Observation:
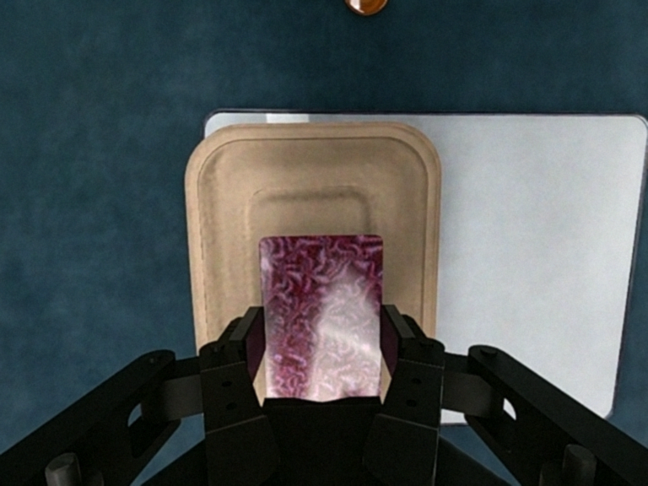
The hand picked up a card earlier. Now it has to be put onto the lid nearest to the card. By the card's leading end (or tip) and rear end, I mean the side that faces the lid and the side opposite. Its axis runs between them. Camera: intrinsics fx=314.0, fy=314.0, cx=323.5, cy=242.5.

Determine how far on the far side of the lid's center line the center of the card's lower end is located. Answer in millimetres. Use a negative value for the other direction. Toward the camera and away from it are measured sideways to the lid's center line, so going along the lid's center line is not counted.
0.8

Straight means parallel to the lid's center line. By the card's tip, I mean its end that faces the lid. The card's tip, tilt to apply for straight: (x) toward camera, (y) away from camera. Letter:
y
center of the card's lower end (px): x=325, y=324
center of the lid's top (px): x=313, y=306
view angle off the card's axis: 25°
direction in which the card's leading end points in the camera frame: [-0.01, -0.18, 0.98]
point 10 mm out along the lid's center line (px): x=313, y=312
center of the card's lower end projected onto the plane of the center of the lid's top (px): x=324, y=307
